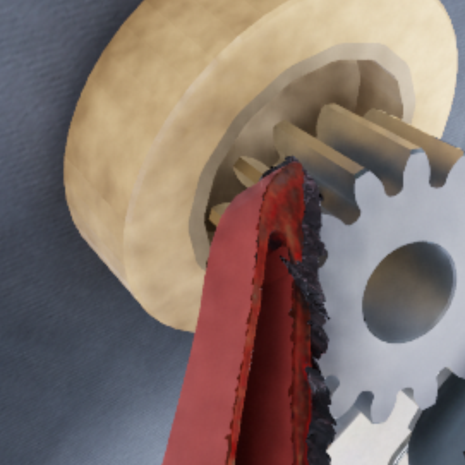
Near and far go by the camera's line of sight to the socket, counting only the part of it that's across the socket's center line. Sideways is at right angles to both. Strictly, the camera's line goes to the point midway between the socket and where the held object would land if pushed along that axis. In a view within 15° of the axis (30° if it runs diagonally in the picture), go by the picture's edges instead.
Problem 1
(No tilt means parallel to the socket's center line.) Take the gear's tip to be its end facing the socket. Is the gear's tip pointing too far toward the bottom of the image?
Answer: Yes

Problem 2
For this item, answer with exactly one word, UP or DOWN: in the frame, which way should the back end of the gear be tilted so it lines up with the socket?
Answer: DOWN

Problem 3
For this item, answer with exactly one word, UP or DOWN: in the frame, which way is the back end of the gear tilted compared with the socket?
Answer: UP

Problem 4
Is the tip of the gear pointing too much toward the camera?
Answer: No

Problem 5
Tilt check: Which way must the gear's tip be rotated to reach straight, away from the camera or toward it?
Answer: The tip must be rotated 24° toward the camera.

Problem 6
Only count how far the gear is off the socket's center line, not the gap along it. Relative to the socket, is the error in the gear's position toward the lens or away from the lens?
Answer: Toward the lens

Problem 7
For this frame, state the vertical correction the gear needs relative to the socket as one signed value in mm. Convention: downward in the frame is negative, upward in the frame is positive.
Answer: +5 mm

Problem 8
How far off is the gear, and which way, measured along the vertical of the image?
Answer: 5 mm toward the bottom
